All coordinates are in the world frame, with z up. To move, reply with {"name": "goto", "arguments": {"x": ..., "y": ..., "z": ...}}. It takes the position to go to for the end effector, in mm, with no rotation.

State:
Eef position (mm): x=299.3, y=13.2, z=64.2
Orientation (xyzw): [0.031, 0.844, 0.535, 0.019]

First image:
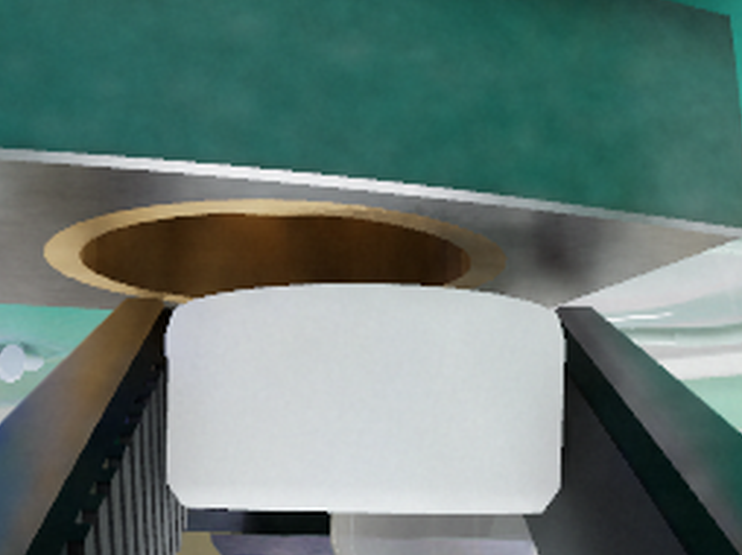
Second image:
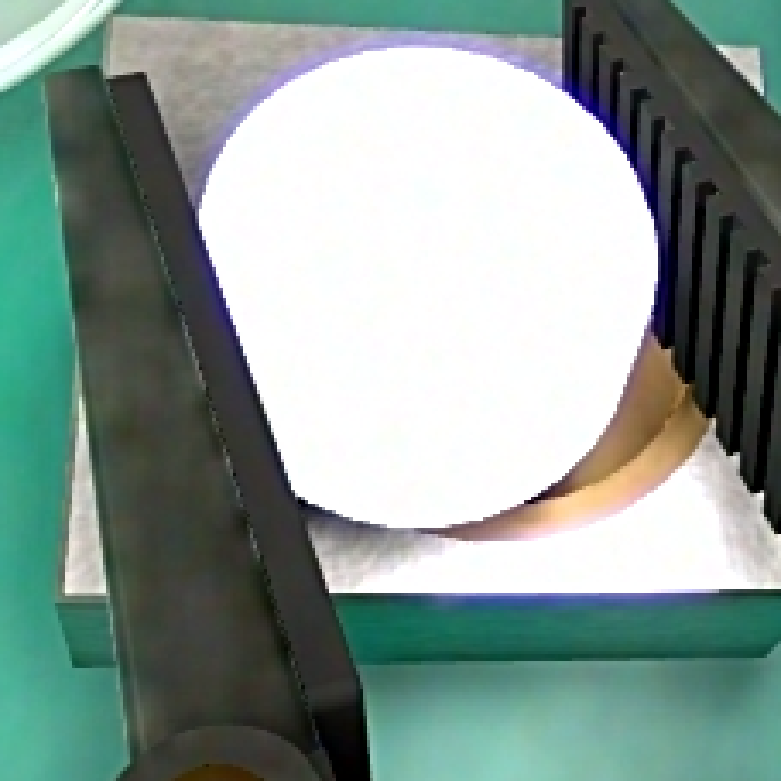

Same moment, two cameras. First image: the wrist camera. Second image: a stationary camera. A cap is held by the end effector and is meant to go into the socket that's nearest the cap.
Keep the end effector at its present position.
{"name": "goto", "arguments": {"x": 299.3, "y": 13.2, "z": 64.2}}

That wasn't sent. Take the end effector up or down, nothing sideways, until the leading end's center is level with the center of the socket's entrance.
{"name": "goto", "arguments": {"x": 299.3, "y": 13.2, "z": 58.5}}
